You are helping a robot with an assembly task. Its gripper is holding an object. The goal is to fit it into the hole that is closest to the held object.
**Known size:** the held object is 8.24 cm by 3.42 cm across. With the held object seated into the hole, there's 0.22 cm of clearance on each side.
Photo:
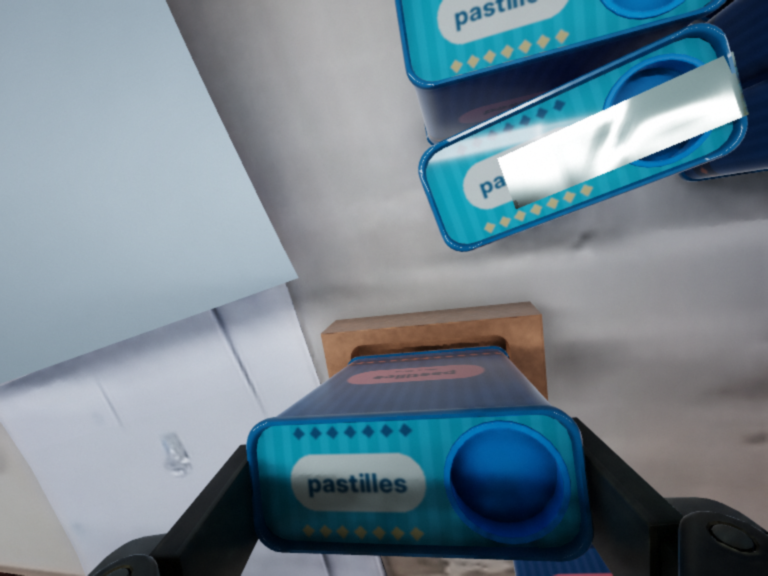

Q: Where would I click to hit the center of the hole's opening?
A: (429, 373)
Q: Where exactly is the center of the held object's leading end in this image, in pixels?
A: (427, 384)
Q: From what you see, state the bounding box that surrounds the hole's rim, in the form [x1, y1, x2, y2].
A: [348, 333, 515, 408]
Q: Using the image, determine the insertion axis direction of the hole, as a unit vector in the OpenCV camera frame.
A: [0.19, -0.20, 0.96]
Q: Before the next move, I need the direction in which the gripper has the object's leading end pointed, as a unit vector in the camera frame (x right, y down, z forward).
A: [0.19, 0.02, 0.98]
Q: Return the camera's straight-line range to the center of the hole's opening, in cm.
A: 19.4 cm
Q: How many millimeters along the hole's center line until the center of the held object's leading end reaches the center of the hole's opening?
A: 14.2 mm
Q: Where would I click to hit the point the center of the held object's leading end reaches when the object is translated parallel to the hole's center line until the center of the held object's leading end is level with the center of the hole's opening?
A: (428, 372)
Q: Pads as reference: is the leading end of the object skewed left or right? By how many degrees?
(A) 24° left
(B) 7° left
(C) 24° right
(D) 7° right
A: D
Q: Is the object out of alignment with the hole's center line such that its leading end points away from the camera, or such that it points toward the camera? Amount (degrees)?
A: Away, 12°
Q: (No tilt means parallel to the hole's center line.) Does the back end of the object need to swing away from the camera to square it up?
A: Yes
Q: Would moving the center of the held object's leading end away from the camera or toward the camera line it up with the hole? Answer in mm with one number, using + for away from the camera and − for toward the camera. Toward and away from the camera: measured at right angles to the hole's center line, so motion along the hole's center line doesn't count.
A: 0.9
